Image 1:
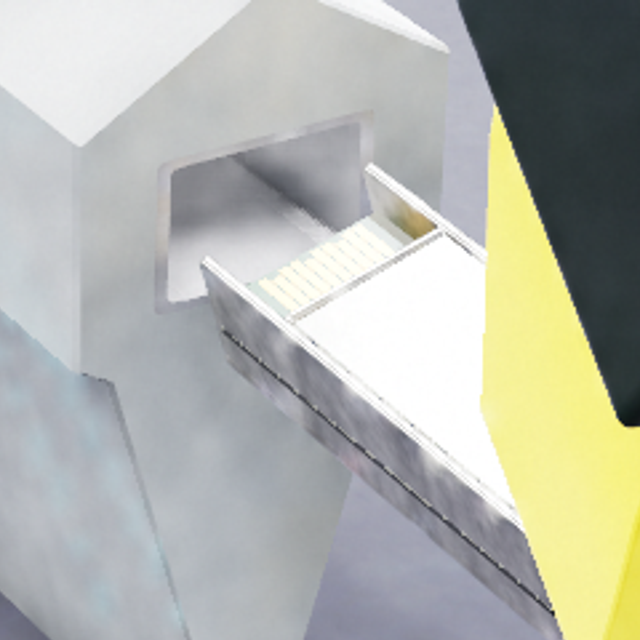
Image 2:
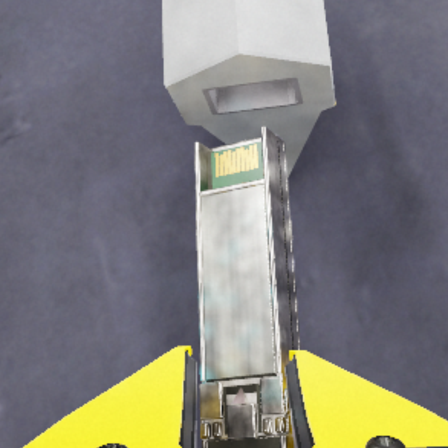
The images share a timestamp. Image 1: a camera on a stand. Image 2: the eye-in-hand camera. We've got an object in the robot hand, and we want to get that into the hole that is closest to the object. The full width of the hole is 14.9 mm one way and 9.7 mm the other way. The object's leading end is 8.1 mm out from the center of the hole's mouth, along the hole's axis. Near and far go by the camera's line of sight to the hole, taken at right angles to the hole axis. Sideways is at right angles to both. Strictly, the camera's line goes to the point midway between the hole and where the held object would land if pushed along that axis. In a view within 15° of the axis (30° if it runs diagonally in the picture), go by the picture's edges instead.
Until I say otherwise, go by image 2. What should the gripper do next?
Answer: Turn the object 17 degrees clockwise, as seen from its back end. Move the object 3.0 mm right and 0.8 mm away from the camera. Then guide it straight in.
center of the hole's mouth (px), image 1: [265, 212]
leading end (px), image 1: [293, 258]
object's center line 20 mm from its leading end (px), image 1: [463, 396]
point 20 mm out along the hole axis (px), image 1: [433, 342]
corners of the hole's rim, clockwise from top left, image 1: [169, 170], [363, 119], [357, 253], [167, 305]
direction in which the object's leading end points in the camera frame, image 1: [-0.50, -0.54, 0.68]
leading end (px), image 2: [239, 138]
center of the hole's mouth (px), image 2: [253, 97]
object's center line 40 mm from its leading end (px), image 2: [251, 382]
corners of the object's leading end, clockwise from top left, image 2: [192, 138], [265, 121], [285, 138], [215, 153]
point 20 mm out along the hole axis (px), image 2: [261, 204]
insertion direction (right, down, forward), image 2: [-0.06, -0.90, 0.42]
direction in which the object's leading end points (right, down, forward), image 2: [-0.04, -0.91, 0.42]
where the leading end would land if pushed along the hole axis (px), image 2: [236, 96]
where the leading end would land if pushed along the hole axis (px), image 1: [228, 206]
